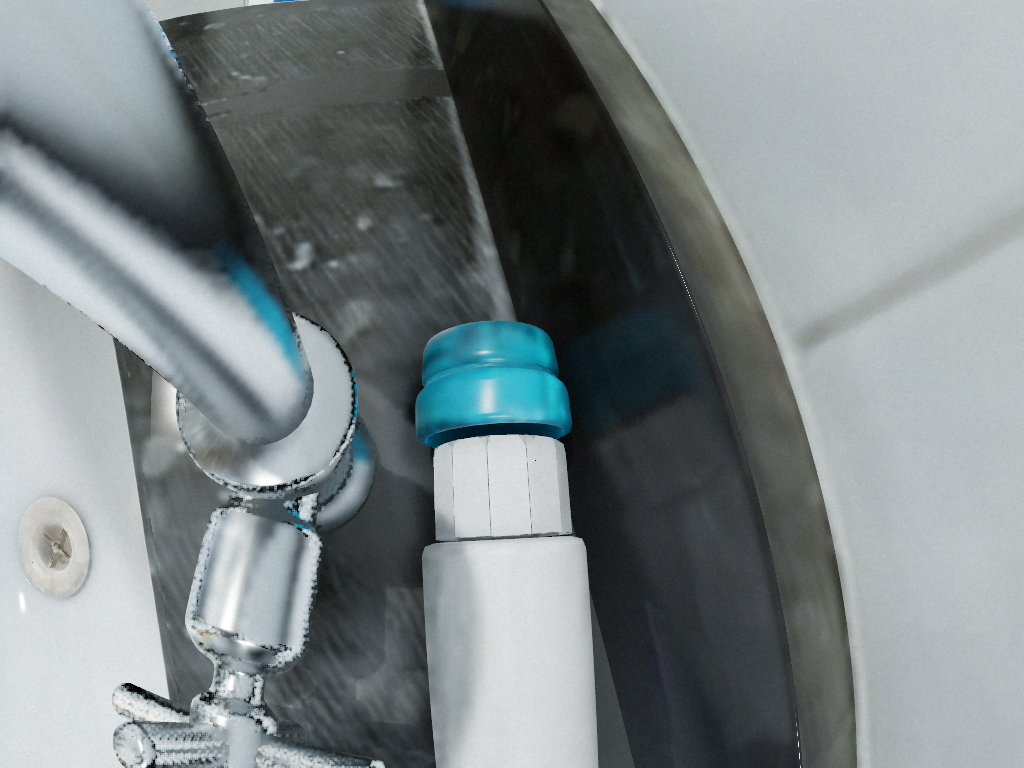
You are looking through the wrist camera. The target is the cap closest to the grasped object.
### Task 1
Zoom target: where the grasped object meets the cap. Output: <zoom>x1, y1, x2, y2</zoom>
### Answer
<zoom>310, 240, 820, 750</zoom>
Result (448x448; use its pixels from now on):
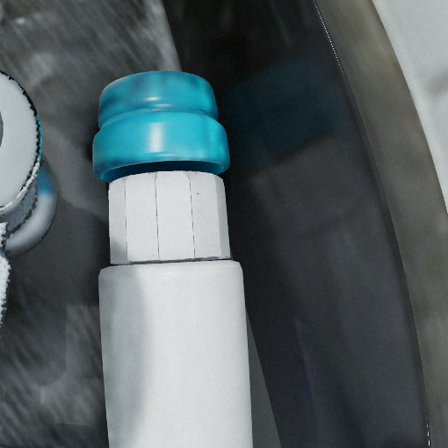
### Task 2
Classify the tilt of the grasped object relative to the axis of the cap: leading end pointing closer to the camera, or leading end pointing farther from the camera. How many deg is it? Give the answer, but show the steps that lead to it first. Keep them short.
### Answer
If it were straight, the grasped object would be seen about 80° from end-on
It's seen about 78° from end-on
Its tail end leans 80 - 78 = 2° closer to the camera, so its leading end points farther from the camera
Final answer: 2 deg farther
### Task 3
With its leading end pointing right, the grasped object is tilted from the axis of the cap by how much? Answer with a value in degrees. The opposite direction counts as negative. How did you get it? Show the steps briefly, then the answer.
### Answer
Leading end at (165, 184)
50 mm back along its center line: (175, 358)
If it were straight, that would be at (179, 355)
The difference has a component of 4.2 px left
At about 3.59 px/mm, that's 4.2 / 3.59 = 1.2 mm
Its tail end leans asin(1.2 / 50) = 1° that way, so its leading end points right
Final answer: 1
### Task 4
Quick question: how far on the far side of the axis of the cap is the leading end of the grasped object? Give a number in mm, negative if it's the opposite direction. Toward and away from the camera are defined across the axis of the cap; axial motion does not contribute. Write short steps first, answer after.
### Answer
Leading end at (165, 184), cap at (162, 174)
Gap along the axis ≈ 2.7 mm
Pushed straight in, it lands at (164, 175)
Its miss has a component of 1.7 px farther from the camera
Scale that way ≈ 0.65 px/mm
Offset = 1.7 / 0.65 = 2.6 mm
Final answer: 2.6
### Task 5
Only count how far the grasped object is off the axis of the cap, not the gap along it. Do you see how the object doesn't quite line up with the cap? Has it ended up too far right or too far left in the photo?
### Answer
It's ended up too far right.
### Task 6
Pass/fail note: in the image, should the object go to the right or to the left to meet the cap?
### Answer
To the left
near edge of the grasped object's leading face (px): (164, 170)
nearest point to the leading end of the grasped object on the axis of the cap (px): (162, 183)
